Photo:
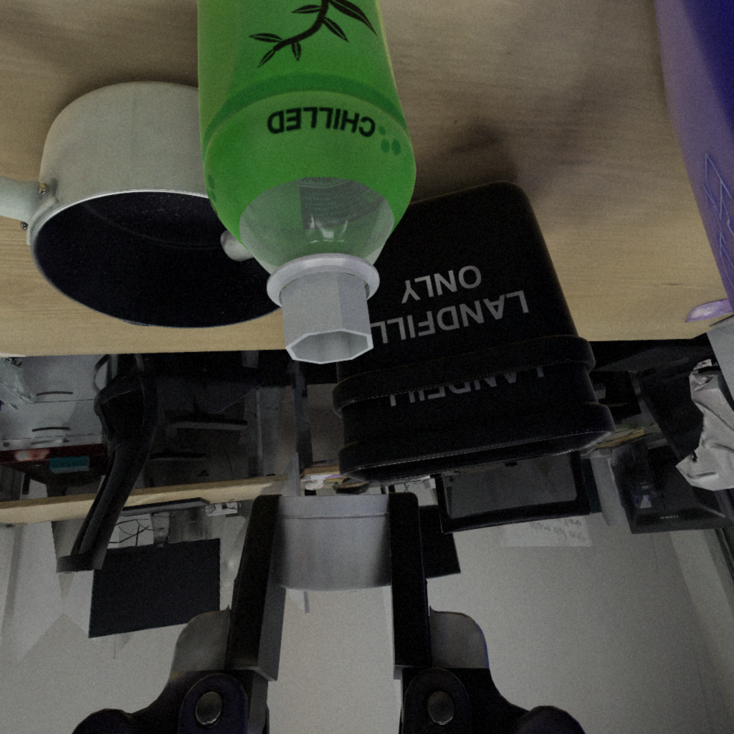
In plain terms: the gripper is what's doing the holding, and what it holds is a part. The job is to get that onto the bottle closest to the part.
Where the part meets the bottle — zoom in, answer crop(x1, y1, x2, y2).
crop(190, 260, 640, 710)
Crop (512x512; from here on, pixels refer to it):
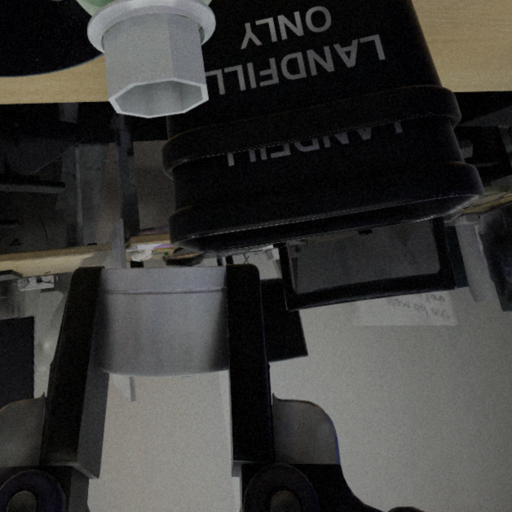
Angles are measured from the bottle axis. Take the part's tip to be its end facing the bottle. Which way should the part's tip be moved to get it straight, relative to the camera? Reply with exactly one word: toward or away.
away
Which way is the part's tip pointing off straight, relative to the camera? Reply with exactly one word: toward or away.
toward
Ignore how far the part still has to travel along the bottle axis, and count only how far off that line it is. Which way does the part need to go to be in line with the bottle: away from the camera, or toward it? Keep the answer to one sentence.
It needs to go toward the camera.
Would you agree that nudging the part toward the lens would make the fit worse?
No
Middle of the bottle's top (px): (159, 99)
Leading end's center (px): (166, 266)
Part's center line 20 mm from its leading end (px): (166, 361)
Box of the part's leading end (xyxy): [100, 265, 230, 268]
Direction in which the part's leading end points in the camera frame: [-0.02, -0.96, 0.27]
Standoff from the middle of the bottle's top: 38.3 mm
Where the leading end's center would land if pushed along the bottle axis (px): (150, 111)
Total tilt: 7°
